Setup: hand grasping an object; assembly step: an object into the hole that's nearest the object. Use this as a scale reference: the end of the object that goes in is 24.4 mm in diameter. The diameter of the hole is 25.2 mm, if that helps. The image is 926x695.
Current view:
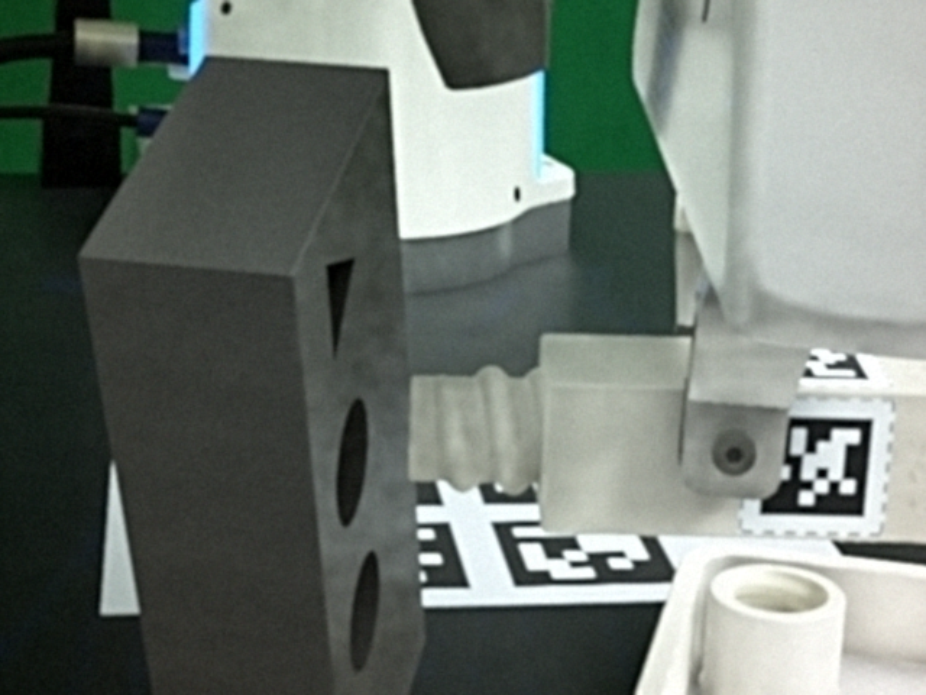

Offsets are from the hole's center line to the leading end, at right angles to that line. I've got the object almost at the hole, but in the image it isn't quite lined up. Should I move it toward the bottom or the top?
bottom

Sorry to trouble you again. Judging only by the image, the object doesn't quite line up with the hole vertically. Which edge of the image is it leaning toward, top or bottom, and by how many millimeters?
Top, 8 mm

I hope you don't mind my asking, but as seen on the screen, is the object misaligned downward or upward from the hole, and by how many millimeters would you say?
Upward, 8 mm

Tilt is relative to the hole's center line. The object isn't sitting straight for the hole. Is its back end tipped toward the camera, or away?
Away

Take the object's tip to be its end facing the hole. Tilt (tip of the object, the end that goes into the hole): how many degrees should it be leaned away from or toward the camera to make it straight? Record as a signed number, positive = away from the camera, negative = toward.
11°

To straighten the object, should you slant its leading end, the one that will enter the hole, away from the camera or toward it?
away

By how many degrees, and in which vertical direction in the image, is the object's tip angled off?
5° down
